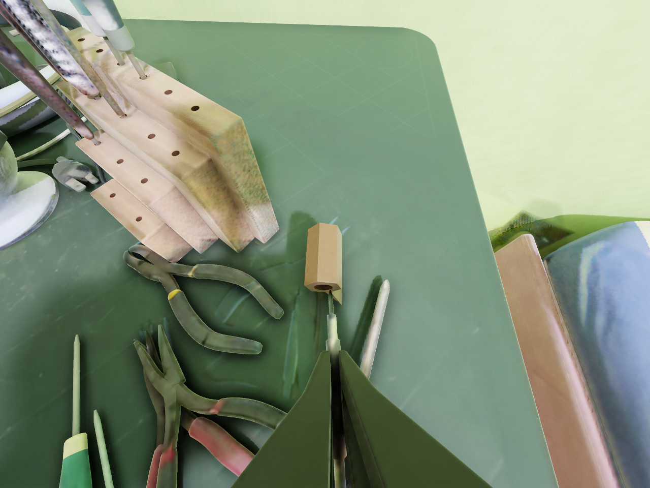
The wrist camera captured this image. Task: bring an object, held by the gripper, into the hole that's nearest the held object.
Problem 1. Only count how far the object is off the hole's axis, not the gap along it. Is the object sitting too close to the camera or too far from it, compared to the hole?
Too far
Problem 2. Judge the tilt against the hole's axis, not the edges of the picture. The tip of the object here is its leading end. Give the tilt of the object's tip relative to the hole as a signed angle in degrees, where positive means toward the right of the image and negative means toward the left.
-4°
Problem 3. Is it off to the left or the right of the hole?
right
